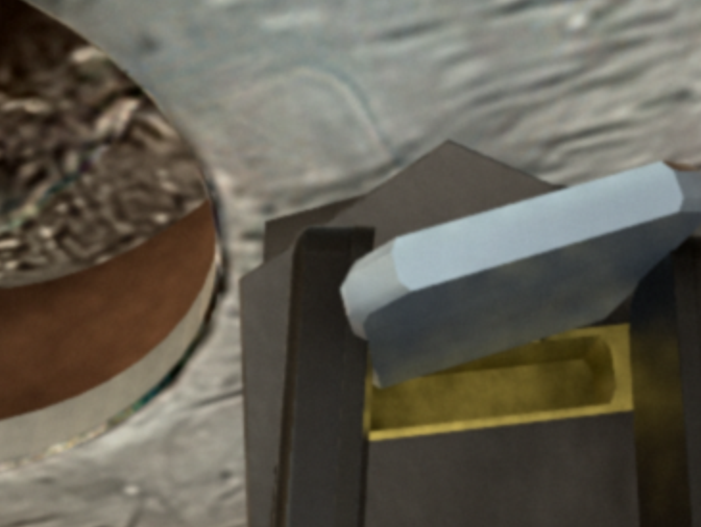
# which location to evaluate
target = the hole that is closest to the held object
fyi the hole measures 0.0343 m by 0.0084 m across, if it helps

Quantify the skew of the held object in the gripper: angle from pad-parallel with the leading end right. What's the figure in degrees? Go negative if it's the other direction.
1
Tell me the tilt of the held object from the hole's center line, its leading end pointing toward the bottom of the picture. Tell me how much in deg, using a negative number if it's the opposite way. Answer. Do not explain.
-4
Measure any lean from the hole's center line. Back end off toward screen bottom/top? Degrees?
Toward screen bottom, 4°
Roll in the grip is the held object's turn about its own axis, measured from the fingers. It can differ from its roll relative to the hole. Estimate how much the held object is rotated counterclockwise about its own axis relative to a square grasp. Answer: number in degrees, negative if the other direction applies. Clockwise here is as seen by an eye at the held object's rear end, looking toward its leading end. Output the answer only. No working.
18
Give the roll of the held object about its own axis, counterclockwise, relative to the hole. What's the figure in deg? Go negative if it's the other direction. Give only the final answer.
11
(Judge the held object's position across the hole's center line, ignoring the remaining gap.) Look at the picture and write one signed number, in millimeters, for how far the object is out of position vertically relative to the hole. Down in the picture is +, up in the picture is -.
-5.3 mm
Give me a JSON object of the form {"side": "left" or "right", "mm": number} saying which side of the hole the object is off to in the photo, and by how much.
{"side": "right", "mm": 1.7}
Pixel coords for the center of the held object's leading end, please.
[489, 337]
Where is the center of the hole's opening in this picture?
[474, 383]
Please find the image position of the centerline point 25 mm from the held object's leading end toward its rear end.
[503, 305]
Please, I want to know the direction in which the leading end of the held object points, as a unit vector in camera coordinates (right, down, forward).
[-0.09, 0.32, 0.94]
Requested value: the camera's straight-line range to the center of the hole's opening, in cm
15.1 cm
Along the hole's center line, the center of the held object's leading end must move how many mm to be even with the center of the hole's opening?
Unclear when looking along the axis: roughly 0 to 15 mm. A look from the side would help.
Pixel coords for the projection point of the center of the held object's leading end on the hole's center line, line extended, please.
[474, 381]
